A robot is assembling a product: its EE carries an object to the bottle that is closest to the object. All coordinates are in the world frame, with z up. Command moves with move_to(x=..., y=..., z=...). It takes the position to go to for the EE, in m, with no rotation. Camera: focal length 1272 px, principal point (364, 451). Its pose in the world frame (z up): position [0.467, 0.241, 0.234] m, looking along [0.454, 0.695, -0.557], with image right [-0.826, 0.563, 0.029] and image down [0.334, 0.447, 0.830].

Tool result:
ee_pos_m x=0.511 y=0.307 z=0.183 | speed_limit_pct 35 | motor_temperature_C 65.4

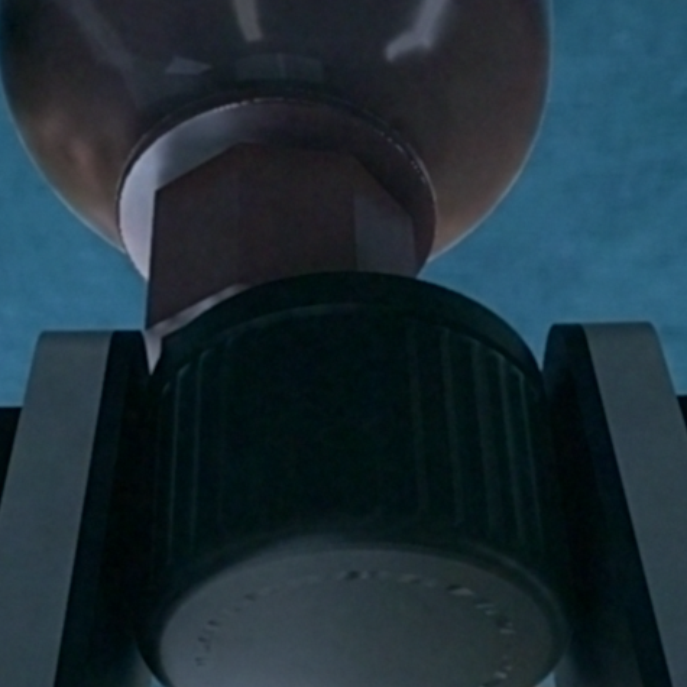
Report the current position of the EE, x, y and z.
x=0.511 y=0.307 z=0.183
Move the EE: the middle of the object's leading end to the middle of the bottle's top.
move_to(x=0.522, y=0.313, z=0.171)
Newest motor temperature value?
65.4 C
